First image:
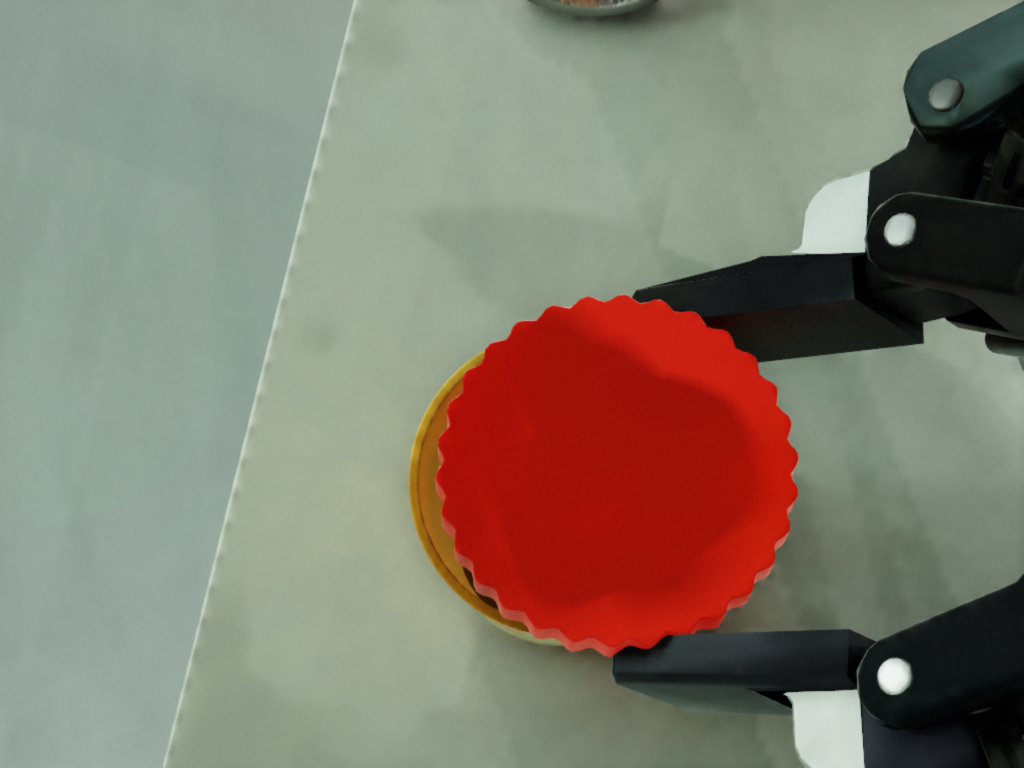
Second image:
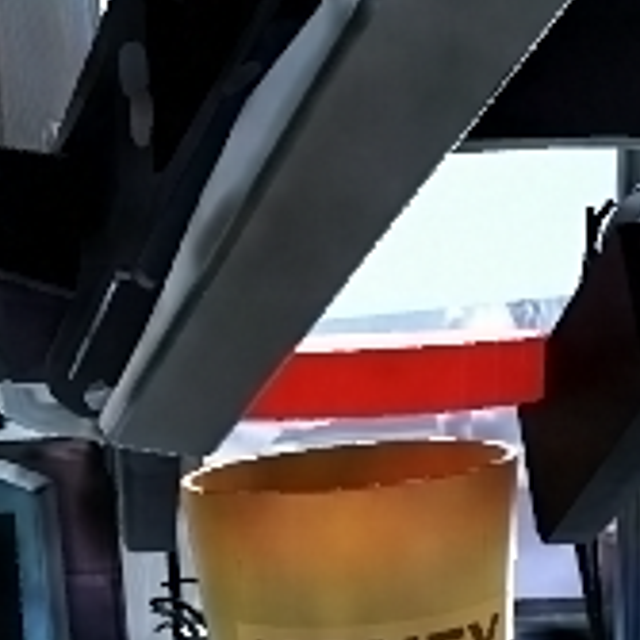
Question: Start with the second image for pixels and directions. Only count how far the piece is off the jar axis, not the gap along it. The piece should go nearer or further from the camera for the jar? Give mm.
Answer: Further, 7 mm.
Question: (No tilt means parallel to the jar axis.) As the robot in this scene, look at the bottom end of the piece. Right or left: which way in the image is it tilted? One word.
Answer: left
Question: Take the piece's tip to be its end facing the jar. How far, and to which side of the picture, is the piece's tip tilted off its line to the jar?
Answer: 3° to the left
